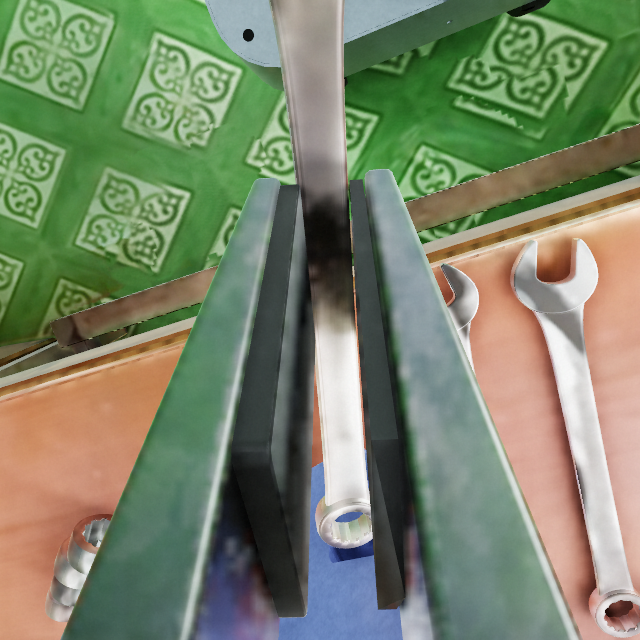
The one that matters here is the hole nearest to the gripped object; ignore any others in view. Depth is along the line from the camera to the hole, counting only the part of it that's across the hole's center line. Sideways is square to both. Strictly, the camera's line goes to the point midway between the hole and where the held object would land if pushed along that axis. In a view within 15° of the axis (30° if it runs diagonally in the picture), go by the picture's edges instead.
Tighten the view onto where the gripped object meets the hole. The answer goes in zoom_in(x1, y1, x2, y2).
zoom_in(140, 300, 470, 630)
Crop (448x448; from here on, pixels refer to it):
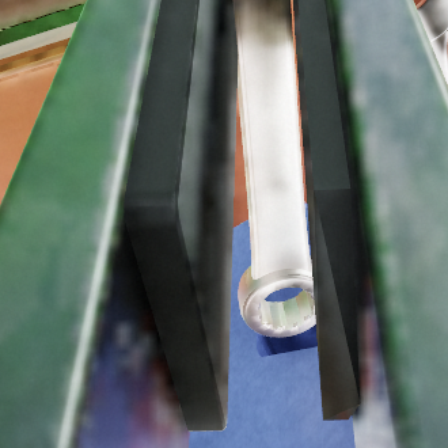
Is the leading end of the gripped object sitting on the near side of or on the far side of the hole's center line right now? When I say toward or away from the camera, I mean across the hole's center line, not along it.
Near side
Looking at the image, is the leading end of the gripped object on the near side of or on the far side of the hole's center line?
Near side
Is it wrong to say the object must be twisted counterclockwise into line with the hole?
Yes
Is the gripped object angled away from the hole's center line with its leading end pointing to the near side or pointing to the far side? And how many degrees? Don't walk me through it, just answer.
2° to the near side
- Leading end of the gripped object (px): (286, 325)
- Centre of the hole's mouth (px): (297, 333)
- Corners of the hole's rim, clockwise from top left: (256, 324), (337, 309), (341, 342), (256, 357)
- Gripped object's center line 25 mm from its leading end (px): (276, 216)
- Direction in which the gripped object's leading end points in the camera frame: [0.09, 0.88, 0.47]
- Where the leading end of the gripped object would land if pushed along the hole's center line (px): (300, 353)
